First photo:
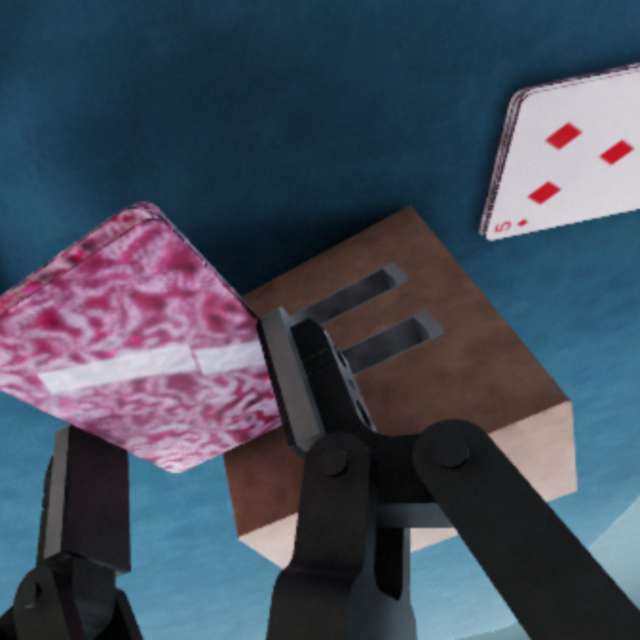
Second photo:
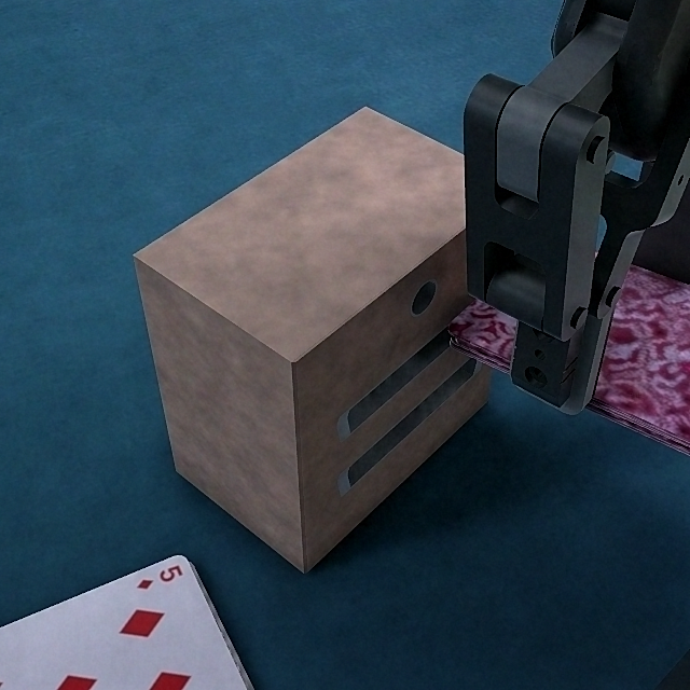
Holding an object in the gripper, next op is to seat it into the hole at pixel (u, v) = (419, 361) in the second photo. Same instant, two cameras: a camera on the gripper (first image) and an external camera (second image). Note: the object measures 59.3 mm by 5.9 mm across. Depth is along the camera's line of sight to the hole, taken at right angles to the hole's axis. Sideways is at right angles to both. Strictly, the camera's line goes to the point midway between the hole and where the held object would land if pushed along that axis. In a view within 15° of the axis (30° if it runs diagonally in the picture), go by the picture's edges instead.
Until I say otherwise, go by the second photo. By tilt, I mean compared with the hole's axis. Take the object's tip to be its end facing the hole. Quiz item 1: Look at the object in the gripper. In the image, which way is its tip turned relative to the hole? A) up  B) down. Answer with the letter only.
B
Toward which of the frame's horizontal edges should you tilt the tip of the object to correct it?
Toward the top edge
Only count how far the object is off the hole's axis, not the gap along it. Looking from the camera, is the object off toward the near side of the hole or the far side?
Far side
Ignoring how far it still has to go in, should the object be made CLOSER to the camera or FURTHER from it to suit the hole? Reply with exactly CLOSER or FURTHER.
CLOSER
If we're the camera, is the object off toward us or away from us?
away from us
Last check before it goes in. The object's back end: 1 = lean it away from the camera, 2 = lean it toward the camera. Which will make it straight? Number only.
1
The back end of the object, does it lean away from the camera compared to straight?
No
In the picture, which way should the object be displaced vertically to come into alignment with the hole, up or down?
Down
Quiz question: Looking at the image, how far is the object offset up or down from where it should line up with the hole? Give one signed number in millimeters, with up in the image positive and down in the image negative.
+31.2 mm
